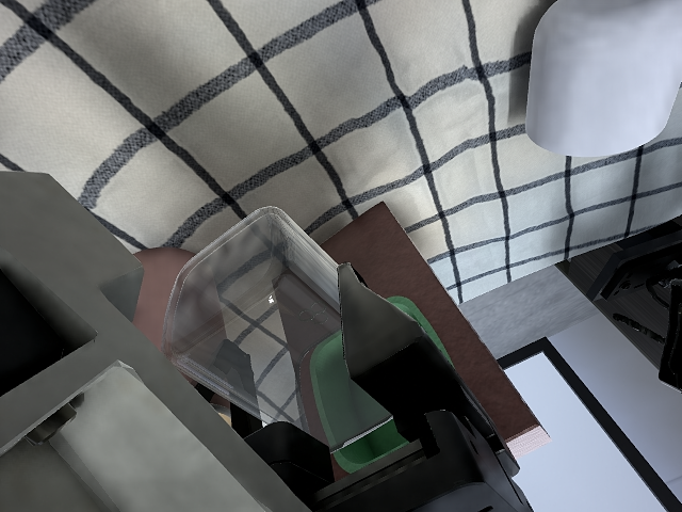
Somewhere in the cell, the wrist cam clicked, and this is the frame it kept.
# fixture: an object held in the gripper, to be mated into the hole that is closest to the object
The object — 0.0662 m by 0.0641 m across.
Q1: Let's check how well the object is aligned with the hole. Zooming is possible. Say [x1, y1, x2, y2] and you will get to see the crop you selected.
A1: [160, 102, 570, 512]
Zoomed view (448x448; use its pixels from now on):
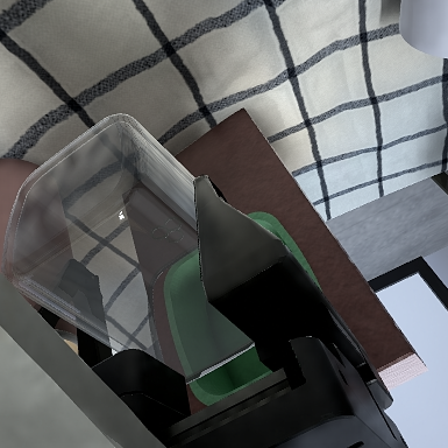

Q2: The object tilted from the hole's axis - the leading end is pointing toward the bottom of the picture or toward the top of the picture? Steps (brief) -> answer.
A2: Leading end at [208, 297]
50 mm back along its center line: [142, 245]
If it were straight, that would be at [142, 265]
The difference has a component of 18.5 px toward the top of the picture
At about 2.68 px/mm, that's 18.5 / 2.68 = 6.9 mm
Its back end leans asin(6.9 / 50) = 8° that way, so its leading end points toward the bottom of the picture
So: down

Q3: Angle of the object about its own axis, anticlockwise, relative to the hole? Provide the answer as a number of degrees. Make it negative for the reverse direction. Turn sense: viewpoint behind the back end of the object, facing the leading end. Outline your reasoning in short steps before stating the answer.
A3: Across its leading end, its midline runs from [152, 331] to [266, 260]
Matched to the hole, that would run from [152, 330] to [267, 261]
So it's rolled about 1° anticlockwise
So: 1

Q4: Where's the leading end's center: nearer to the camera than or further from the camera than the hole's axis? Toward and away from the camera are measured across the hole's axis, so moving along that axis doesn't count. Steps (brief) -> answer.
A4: Leading end at [208, 297], hole at [236, 299]
Gap along the axis ≈ 9.6 mm
Pushed straight in, it lands at [217, 301]
Its miss has a component of 16.3 px further from the camera
Scale that way ≈ 1.83 px/mm
Offset = 16.3 / 1.83 = 8.9 mm
So: further

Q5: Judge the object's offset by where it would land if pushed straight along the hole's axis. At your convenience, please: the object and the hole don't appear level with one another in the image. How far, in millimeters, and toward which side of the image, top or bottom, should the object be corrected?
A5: Toward the top, 4.7 mm

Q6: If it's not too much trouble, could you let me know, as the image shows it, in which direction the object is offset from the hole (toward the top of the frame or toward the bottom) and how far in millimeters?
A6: Toward the bottom of the frame, 4.7 mm

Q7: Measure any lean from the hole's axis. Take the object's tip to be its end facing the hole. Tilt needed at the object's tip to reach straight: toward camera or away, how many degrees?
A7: Away, 7°
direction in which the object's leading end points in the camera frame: [0.54, 0.61, 0.59]
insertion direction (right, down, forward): [0.51, 0.48, 0.71]
